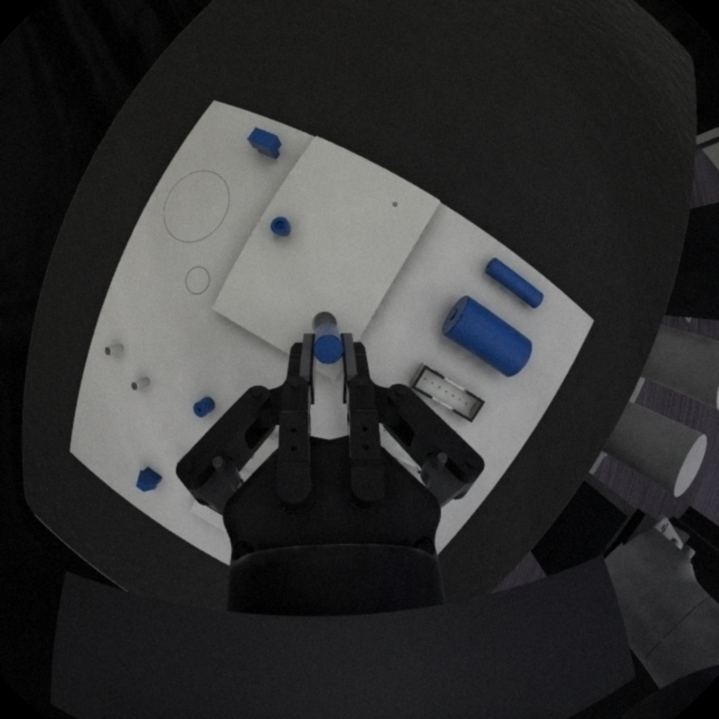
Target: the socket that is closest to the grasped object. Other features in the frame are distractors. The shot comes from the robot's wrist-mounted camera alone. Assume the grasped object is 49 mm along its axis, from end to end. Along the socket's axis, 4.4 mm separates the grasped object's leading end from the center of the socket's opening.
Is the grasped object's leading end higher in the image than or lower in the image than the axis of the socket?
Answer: lower

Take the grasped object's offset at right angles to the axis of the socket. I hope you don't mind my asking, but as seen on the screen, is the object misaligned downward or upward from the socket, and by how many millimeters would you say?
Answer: Downward, 6.2 mm

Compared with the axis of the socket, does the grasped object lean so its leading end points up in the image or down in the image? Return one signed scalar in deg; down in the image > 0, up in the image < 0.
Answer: -6

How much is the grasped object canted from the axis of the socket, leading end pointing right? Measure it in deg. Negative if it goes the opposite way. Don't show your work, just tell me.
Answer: -6

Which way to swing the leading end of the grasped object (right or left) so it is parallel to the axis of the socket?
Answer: right
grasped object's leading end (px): (327, 333)
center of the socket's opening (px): (324, 324)
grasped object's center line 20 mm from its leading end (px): (327, 339)
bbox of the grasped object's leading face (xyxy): [315, 322, 339, 345]
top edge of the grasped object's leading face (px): (327, 321)
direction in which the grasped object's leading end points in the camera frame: [-0.11, -0.25, 0.96]
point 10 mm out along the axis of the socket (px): (322, 324)
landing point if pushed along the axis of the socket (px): (328, 333)
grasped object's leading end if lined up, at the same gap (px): (323, 324)
